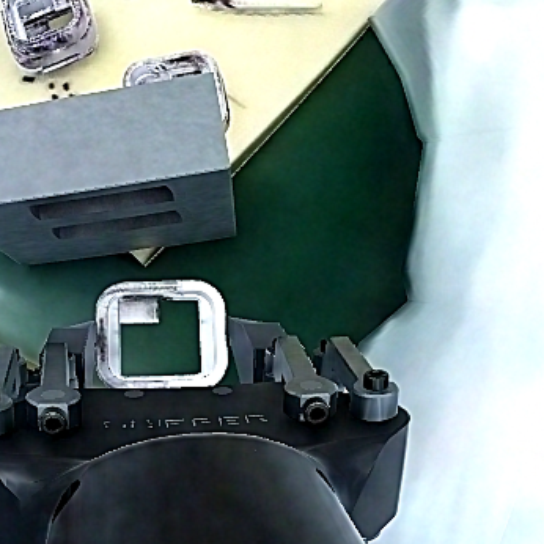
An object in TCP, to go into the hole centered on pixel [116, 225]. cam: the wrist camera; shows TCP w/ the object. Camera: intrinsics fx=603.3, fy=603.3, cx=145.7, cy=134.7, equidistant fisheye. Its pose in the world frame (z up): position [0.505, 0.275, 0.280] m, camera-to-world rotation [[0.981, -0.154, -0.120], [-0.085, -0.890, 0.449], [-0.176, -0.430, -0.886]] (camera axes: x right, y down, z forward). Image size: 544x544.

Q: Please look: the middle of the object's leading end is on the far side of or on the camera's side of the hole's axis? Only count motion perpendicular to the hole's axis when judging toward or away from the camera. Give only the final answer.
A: Camera's side
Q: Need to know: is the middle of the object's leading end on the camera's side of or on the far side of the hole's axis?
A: Camera's side
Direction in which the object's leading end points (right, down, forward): [-0.02, -0.91, 0.41]
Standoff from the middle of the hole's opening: 28.4 mm
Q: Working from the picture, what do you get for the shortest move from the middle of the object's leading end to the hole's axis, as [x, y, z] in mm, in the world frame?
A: [-16.8, -0.3, -9.2]
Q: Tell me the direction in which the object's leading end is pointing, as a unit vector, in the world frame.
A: [0.07, 1.00, 0.03]
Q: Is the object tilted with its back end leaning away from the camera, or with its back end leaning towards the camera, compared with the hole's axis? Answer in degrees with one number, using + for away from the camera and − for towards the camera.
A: +2.4
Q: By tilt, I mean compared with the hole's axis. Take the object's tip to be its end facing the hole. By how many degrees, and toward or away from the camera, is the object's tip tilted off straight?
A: 2.4 degrees, toward the camera.
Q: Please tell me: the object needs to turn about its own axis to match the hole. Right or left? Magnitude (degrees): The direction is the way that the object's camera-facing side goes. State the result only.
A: 10.6° left
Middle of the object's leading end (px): (159, 281)
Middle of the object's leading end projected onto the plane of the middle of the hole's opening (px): (151, 212)
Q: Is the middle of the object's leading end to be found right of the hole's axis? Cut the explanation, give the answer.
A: Yes
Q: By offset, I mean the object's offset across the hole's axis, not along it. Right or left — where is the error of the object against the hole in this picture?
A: Right
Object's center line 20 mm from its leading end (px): (160, 332)
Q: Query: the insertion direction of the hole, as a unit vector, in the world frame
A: [-0.02, 1.00, 0.00]
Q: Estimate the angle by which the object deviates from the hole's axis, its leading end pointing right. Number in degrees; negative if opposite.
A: +4.4
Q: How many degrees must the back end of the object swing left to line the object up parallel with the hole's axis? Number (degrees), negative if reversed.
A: -4.4
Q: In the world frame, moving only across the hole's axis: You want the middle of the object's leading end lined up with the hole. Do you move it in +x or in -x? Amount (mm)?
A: 16.8 mm -x
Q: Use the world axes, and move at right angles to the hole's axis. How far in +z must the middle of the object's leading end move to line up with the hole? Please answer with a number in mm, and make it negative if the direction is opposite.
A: -9.2
